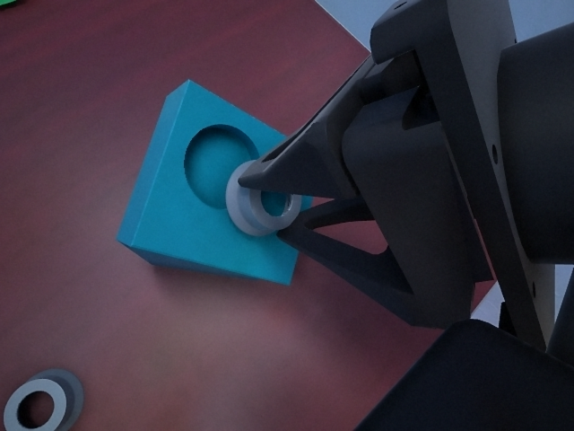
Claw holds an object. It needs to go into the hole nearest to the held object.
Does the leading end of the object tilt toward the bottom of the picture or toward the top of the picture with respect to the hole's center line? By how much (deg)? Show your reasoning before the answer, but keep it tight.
Leading end at [259, 198]
10 mm back along its center line: [270, 197]
If it were straight, that would be at [270, 198]
The difference has a component of 0.7 px toward the top of the picture
At about 2.09 px/mm, that's 0.7 / 2.09 = 0.3 mm
Its tail end leans asin(0.3 / 10) = 2° that way, so its leading end points toward the bottom of the picture
=> down, 2°
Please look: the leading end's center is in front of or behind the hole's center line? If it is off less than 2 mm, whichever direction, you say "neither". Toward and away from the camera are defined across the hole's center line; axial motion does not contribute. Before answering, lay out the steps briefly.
Leading end at [259, 198], hole at [225, 167]
Gap along the axis ≈ 3.2 mm
Pushed straight in, it lands at [255, 198]
Its miss has a component of 26.7 px away from the viewer
Scale that way ≈ 1.78 px/mm
Offset = 26.7 / 1.78 = 15.0 mm
=> behind
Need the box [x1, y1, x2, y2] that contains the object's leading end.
[225, 160, 288, 236]
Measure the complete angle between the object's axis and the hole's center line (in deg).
3°
